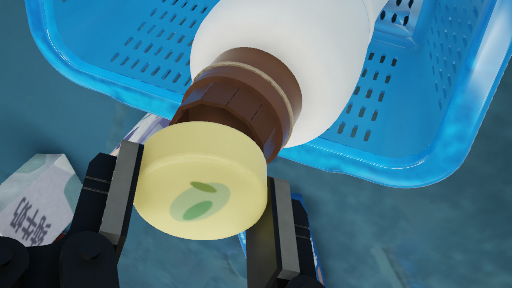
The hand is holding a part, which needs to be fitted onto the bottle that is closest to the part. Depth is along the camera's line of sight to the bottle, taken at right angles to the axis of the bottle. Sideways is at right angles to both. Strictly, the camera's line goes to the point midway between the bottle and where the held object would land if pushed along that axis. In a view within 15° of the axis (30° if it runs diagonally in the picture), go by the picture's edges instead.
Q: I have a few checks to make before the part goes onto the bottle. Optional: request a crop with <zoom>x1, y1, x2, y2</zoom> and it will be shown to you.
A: <zoom>120, 10, 350, 240</zoom>
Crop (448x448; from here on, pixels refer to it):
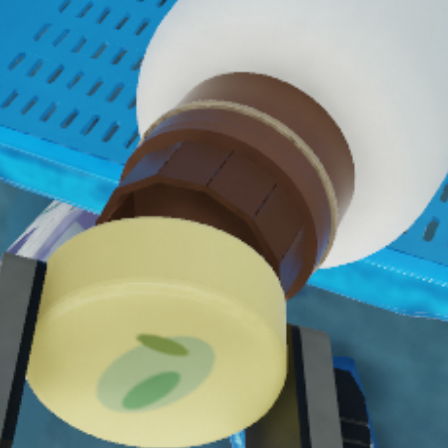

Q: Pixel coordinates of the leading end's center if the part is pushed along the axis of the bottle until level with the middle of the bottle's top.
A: x=189, y=264

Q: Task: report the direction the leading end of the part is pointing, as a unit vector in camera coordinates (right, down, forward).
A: [0.00, -0.71, 0.70]

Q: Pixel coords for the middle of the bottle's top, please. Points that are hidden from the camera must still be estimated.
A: x=186, y=263

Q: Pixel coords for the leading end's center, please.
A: x=161, y=303

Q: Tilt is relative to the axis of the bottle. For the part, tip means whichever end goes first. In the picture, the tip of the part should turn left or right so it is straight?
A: right

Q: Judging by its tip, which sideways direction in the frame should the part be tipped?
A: Right

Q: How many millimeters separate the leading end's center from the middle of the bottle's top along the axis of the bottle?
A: 11 mm

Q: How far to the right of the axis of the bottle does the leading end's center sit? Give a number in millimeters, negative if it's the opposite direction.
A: 0

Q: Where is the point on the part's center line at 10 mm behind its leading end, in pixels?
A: x=156, y=350
